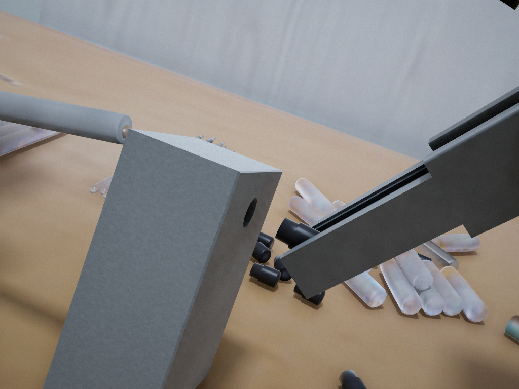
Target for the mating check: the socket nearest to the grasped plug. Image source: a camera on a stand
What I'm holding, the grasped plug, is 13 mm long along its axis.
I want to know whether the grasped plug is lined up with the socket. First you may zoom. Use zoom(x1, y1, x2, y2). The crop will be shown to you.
zoom(220, 160, 340, 280)
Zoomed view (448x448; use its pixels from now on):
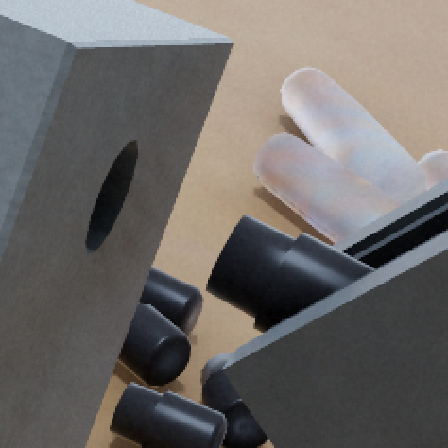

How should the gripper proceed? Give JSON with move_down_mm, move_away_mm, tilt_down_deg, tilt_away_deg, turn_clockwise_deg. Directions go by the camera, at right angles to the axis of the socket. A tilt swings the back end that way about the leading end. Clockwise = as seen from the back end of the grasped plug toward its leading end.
{"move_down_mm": -0.7, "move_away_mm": 0.3, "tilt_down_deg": -5, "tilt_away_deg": -3, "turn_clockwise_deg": 0}
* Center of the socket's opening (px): (112,197)
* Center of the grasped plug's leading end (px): (225,252)
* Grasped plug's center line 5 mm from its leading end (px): (284,283)
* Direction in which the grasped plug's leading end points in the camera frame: [-0.88, -0.45, 0.16]
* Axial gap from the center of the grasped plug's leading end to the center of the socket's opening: 9.8 mm
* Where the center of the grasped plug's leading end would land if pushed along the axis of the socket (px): (108,204)
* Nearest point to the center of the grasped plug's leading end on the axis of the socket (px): (229,244)
